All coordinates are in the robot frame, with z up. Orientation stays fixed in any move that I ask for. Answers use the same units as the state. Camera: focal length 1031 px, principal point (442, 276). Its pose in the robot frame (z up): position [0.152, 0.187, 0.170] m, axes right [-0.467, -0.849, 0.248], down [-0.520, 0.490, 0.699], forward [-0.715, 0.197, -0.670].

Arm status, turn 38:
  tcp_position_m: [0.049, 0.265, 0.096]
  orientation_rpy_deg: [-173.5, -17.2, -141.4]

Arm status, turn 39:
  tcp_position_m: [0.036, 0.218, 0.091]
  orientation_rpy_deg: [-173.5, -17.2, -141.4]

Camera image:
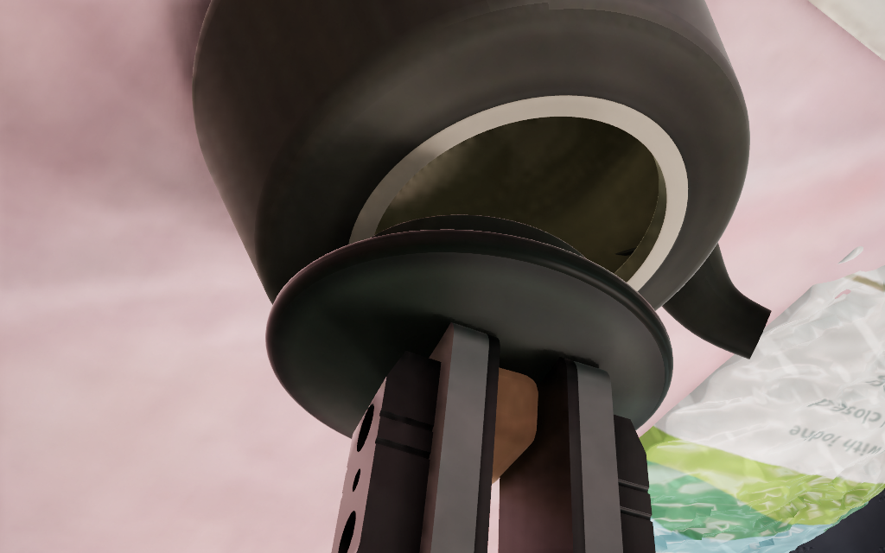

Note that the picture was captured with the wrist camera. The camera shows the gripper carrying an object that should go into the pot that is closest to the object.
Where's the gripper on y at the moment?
0.218 m
